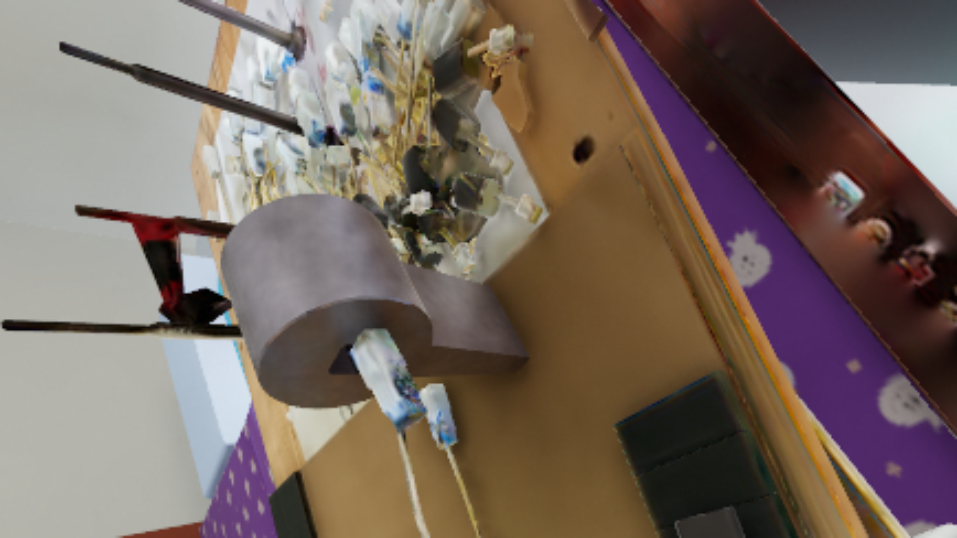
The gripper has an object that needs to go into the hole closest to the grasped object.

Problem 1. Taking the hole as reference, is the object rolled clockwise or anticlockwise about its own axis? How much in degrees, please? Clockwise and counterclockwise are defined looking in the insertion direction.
1° anticlockwise
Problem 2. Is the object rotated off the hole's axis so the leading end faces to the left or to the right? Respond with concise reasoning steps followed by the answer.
Leading end at (367, 340)
50 mm back along its center line: (448, 481)
If it were straight, that would be at (431, 487)
The difference has a component of 18.1 px to the right
At about 3.77 px/mm, that's 18.1 / 3.77 = 4.8 mm
Its tail end leans asin(4.8 / 50) = 6° that way, so its leading end points to the left
Answer: Left
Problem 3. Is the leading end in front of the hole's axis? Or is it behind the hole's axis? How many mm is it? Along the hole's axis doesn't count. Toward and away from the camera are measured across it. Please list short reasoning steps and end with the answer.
Leading end at (367, 340), hole at (352, 360)
Gap along the axis ≈ 0.6 mm
Pushed straight in, it lands at (366, 339)
Its miss has a component of 14.9 px toward the viewer
Scale that way ≈ 1.94 px/mm
Offset = 14.9 / 1.94 = 7.7 mm
Answer: 7.7 mm in front
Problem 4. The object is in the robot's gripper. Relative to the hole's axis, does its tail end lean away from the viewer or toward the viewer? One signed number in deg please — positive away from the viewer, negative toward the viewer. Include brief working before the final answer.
Leading end at (367, 340)
50 mm back along its center line: (448, 481)
If it were straight, that would be at (431, 487)
The difference has a component of 2.0 px away from the viewer
At about 1.13 px/mm, that's 2.0 / 1.13 = 1.8 mm
Its tail end leans asin(1.8 / 50) = 2° that way, so its leading end points toward the viewer
Answer: +2
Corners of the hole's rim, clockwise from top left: (343, 344), (378, 346), (360, 374), (326, 374)
